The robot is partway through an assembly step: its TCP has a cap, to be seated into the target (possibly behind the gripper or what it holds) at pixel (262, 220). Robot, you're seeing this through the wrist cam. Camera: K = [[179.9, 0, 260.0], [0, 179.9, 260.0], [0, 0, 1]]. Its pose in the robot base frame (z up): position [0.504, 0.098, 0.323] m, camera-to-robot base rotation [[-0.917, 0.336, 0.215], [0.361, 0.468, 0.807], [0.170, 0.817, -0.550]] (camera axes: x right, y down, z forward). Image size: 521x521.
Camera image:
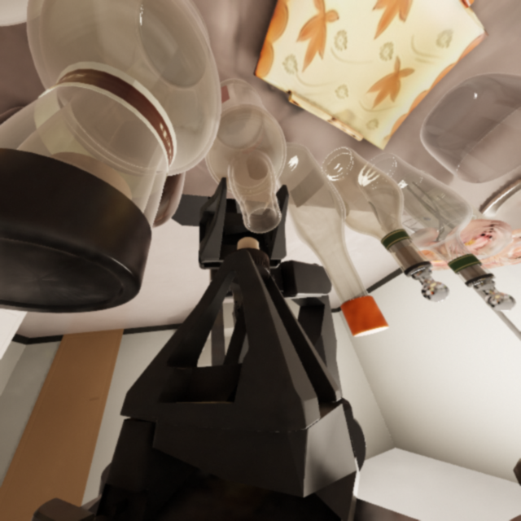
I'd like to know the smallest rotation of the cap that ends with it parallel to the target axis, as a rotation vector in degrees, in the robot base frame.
[-4, -6, 0]
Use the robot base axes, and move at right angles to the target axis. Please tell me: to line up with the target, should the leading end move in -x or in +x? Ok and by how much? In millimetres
-x, 14.1 mm
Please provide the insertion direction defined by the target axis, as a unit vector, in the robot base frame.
[0.00, 0.00, -1.00]
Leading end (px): [248, 243]
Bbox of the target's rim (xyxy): [248, 208, 277, 230]
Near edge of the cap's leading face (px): [246, 236]
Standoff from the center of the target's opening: 19.9 mm
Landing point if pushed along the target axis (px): [244, 224]
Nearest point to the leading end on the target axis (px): [267, 239]
